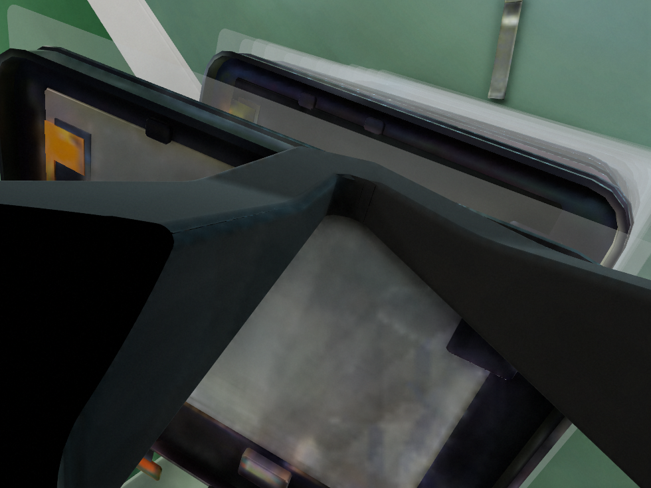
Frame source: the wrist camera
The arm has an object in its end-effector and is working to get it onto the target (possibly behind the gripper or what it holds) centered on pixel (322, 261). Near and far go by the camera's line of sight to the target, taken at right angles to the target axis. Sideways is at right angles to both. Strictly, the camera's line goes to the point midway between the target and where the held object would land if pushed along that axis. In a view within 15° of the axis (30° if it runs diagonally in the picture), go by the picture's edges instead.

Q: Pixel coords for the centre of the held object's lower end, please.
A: (236, 326)
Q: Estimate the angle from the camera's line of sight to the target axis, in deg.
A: 37
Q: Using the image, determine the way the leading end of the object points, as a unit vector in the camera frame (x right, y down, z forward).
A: [0.39, -0.37, 0.84]
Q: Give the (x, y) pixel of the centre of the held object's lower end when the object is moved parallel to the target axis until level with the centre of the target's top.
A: (323, 283)
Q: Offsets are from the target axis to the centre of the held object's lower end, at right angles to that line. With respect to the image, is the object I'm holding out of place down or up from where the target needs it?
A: down
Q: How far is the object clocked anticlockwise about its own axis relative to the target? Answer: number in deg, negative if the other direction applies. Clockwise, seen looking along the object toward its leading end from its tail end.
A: -2
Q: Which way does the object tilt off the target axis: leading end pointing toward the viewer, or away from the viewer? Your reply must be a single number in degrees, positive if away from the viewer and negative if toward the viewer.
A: 5
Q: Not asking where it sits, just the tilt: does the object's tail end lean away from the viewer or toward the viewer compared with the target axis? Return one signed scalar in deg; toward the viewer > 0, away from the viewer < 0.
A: 5
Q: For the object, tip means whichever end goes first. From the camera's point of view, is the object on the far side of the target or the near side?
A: The far side
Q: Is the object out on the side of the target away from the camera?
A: Yes
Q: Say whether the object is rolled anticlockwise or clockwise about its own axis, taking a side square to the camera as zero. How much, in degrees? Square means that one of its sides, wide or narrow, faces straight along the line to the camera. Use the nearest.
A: 24° anticlockwise
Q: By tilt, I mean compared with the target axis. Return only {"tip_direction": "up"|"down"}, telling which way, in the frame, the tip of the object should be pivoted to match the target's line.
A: {"tip_direction": "down"}
